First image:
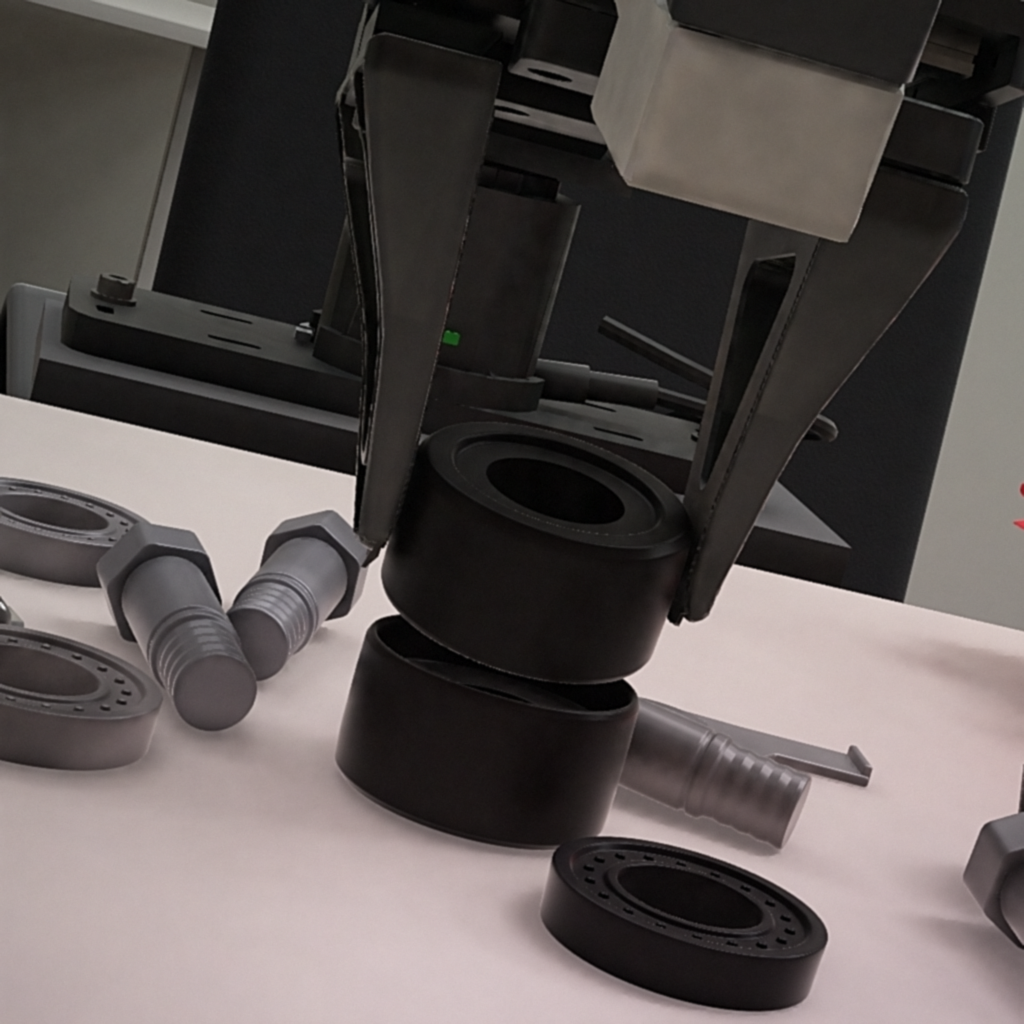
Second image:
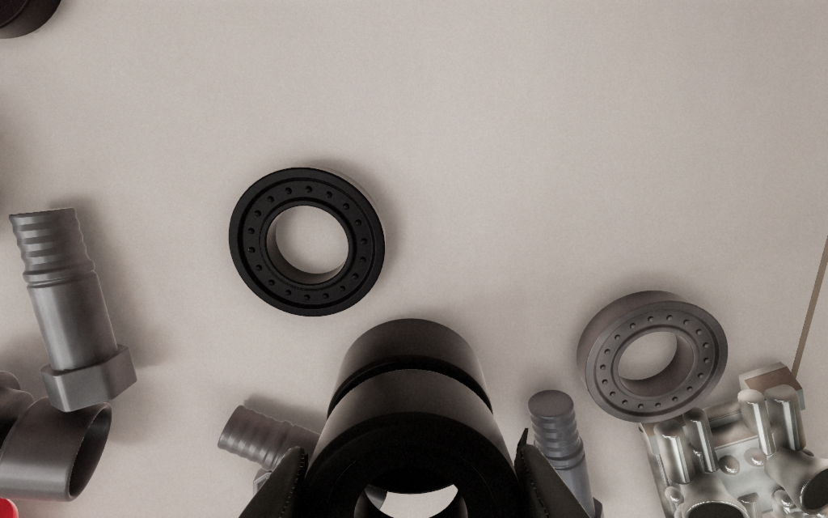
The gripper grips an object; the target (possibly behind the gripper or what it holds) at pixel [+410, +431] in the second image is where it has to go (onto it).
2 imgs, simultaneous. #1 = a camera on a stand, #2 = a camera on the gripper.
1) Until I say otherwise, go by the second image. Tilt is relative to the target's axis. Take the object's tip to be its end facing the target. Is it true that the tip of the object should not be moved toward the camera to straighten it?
No
